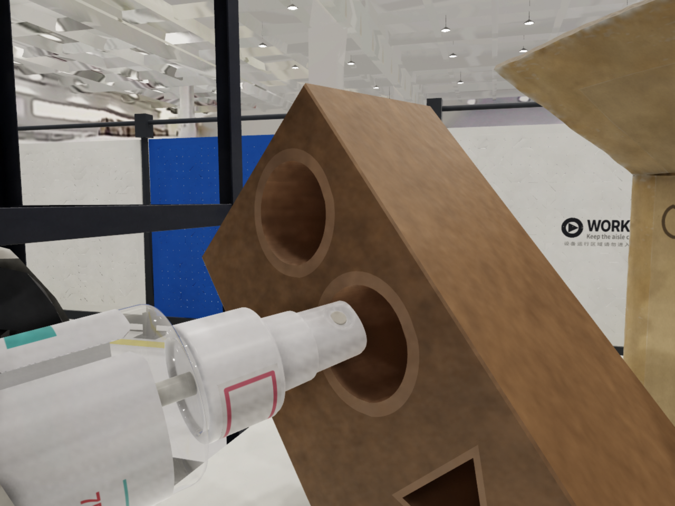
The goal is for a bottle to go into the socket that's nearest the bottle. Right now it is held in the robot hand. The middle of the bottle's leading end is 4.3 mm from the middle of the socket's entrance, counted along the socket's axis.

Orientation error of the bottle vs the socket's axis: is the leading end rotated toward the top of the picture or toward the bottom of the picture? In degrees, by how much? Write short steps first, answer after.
Leading end at [350, 326]
50 mm back along its center line: [161, 394]
If it were straight, that would be at [170, 367]
The difference has a component of 24.2 px toward the bottom of the picture
At about 4.94 px/mm, that's 24.2 / 4.94 = 4.9 mm
Its rear end leans asin(4.9 / 50) = 6° that way, so its leading end points toward the top of the picture
=> Up, 6°
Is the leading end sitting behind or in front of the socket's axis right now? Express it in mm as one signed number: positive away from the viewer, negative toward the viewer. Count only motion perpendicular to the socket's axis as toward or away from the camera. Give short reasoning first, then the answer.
Leading end at [350, 326], socket at [361, 343]
Gap along the axis ≈ 4.3 mm
Pushed straight in, it lands at [362, 324]
Its miss has a component of 4.9 px toward the viewer
Scale that way ≈ 2.58 px/mm
Offset = 4.9 / 2.58 = 1.9 mm
=> -1.9
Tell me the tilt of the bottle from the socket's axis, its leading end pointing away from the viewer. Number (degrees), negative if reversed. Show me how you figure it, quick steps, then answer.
If it were straight, the bottle would be seen about 47° from end-on
It's seen about 58° from end-on
Its rear end leans 58 - 47 = 11° away from the viewer, so its leading end points toward the viewer
=> -11
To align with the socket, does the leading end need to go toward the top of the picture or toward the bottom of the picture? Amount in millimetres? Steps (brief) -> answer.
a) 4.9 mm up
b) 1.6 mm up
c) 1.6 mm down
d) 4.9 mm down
Leading end at [350, 326], socket at [361, 343]
Gap along the axis ≈ 4.3 mm
Pushed straight in, it lands at [362, 324]
Its miss has a component of 18.5 px toward the top of the picture
Scale that way ≈ 3.78 px/mm
Offset = 18.5 / 3.78 = 4.9 mm
=> d
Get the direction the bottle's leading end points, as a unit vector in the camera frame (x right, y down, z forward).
[0.81, -0.21, 0.55]
